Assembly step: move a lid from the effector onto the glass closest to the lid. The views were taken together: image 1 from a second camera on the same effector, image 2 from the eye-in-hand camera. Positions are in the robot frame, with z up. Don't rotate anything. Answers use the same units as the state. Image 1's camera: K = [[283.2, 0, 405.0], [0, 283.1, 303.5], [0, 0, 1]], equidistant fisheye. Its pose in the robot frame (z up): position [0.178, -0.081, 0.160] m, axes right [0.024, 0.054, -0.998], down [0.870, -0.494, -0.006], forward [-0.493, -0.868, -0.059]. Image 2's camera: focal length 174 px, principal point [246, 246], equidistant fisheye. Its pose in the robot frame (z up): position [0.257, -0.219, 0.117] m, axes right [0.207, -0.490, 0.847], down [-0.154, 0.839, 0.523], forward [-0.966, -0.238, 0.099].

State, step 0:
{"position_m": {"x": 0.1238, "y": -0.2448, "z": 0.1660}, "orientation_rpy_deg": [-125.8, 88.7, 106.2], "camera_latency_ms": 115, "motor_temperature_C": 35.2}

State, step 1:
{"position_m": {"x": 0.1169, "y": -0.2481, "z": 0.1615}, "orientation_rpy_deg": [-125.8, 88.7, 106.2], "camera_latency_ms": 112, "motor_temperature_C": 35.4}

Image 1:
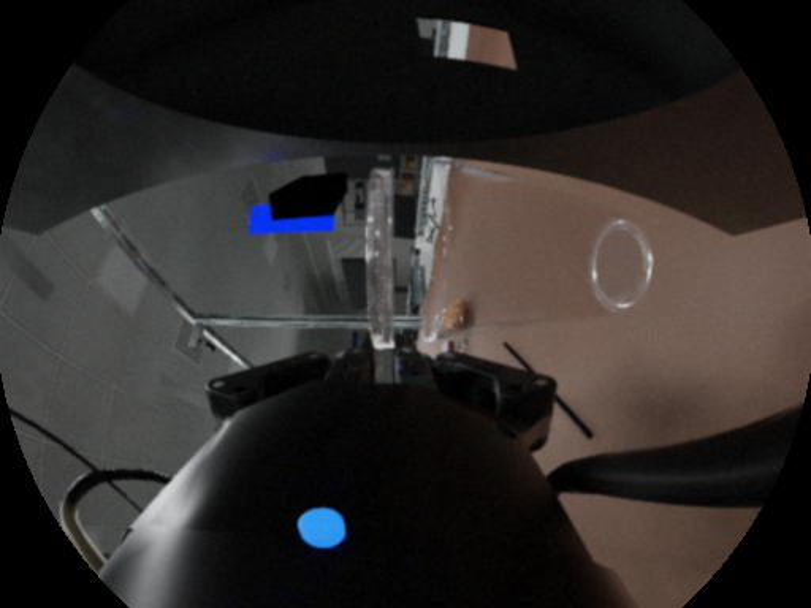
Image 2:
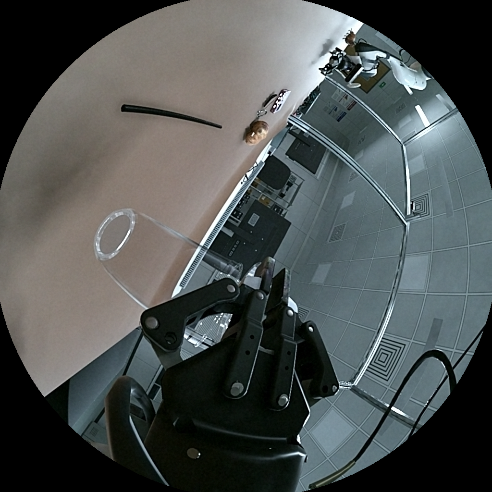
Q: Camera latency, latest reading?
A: 112 ms

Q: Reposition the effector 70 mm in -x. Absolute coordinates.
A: {"x": 0.0469, "y": -0.2481, "z": 0.1615}

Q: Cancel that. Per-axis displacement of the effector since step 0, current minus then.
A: {"x": -0.0069, "y": -0.0033, "z": -0.0045}

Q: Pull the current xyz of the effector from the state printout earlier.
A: {"x": 0.1169, "y": -0.2481, "z": 0.1615}
